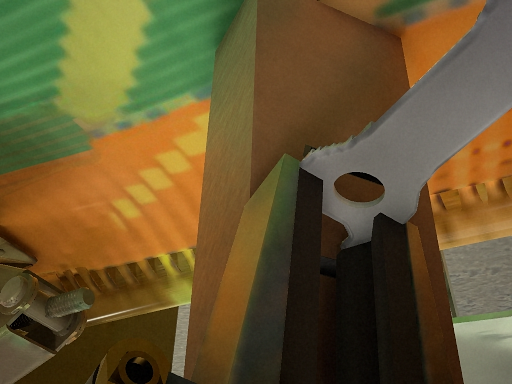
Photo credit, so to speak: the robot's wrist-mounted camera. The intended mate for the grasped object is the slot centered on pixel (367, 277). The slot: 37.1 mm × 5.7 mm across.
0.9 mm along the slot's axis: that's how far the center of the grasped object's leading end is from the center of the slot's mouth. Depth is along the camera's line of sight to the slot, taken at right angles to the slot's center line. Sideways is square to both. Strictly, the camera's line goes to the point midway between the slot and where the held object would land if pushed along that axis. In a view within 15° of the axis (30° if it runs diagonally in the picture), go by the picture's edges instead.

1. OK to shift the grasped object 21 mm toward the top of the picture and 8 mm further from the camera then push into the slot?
Not yet. That move goes the wrong way. Twist the grasped object 12.8° anticlockwise, as seen from its back end. Move the grasped object 21 mm toward the bottom of the picture and 8 mm further from the camera. Then slide it straight in.
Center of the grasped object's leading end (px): [308, 232]
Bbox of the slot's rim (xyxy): [312, 256, 419, 298]
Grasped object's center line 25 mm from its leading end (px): [360, 185]
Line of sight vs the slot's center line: 45.3°
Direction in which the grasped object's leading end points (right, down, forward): [-0.46, 0.52, 0.72]
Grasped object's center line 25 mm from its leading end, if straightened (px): [358, 186]
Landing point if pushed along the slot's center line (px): [307, 233]
